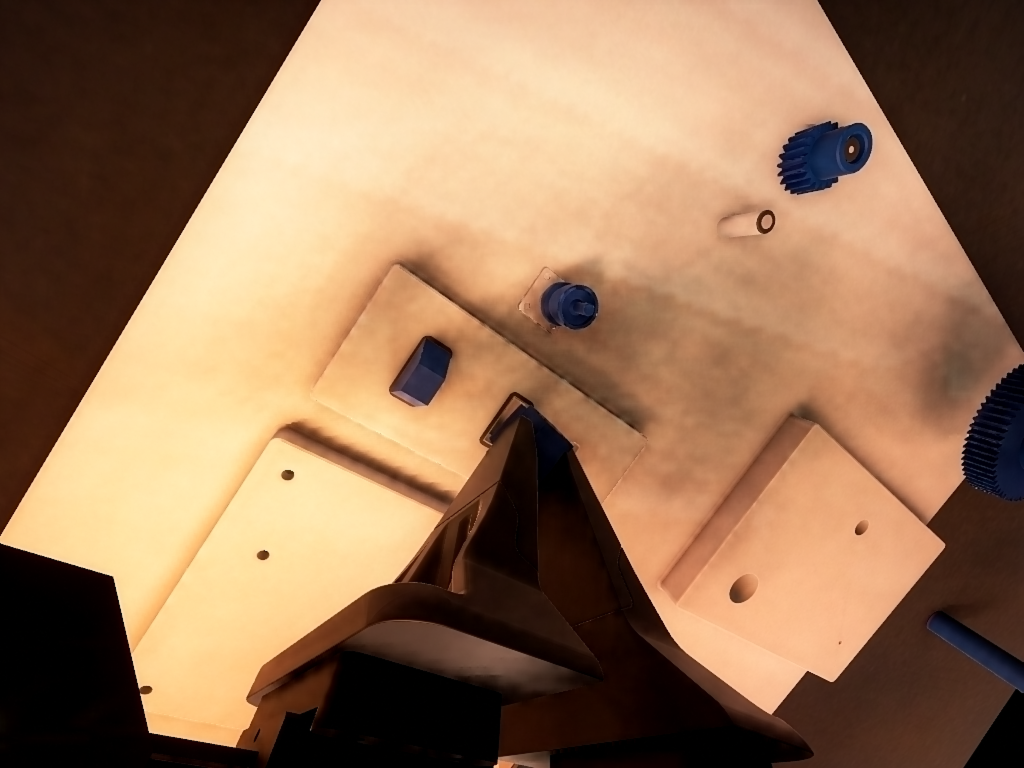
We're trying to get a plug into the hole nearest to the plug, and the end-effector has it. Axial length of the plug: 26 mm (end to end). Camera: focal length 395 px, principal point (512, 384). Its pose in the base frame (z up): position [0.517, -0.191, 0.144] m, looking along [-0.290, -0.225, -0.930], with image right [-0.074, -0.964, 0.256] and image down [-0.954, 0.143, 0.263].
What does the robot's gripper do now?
It's lined up and straight, so slide it straight in.
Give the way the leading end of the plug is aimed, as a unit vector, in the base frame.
[0.01, -0.01, -1.00]
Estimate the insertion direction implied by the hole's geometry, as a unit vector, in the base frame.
[0.00, 0.00, -1.00]
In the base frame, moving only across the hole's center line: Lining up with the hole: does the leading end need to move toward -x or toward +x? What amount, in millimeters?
-x, 0.7 mm
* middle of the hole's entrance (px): (510, 425)
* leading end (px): (513, 427)
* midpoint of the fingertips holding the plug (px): (531, 437)
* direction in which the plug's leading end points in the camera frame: [-0.25, -0.27, 0.93]
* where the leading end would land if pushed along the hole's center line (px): (510, 423)
